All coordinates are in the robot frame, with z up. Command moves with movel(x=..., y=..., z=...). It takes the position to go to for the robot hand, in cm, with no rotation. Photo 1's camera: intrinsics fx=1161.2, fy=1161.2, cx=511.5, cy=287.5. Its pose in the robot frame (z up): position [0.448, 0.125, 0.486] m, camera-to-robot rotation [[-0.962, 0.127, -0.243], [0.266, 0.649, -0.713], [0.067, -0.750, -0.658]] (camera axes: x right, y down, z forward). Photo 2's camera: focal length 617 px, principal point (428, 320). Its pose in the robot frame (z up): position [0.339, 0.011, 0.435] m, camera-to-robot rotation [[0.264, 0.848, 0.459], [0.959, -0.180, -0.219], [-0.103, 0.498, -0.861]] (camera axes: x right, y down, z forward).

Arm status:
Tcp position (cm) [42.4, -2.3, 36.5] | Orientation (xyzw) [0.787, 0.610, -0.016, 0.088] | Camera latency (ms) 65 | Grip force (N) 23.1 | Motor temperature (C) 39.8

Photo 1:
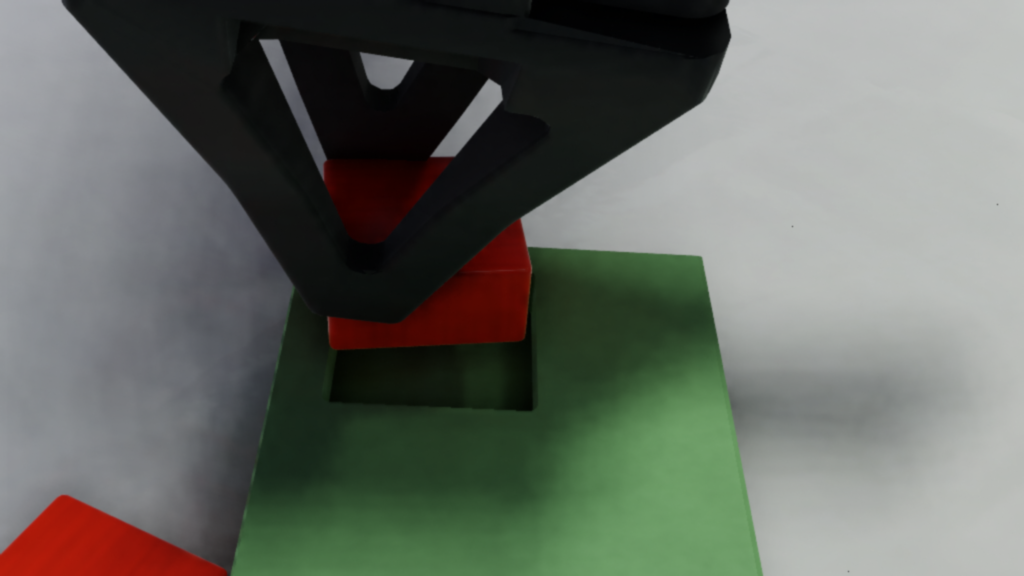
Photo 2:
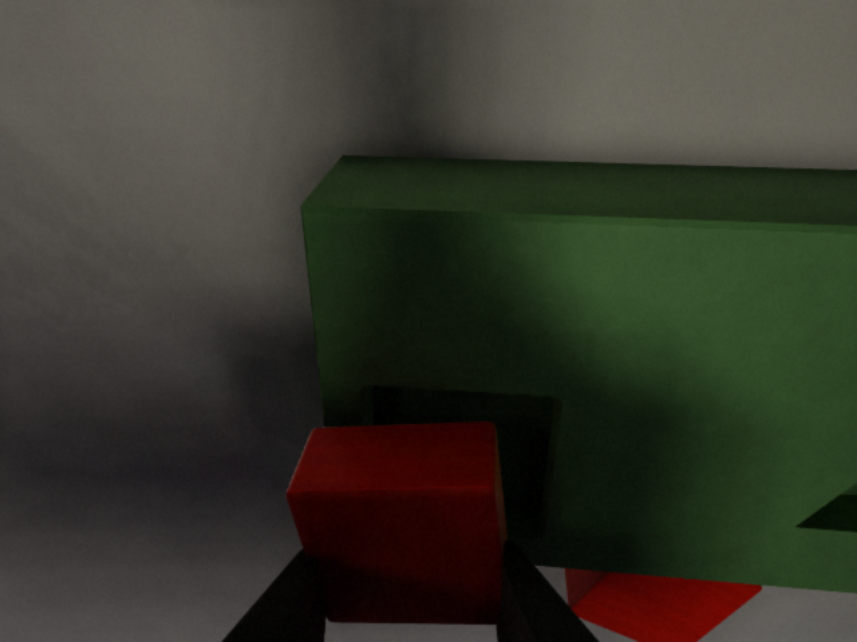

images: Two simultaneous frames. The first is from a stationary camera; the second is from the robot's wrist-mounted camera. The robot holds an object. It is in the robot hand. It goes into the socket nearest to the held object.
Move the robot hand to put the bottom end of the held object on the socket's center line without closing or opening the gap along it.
movel(x=42.3, y=-1.5, z=36.5)
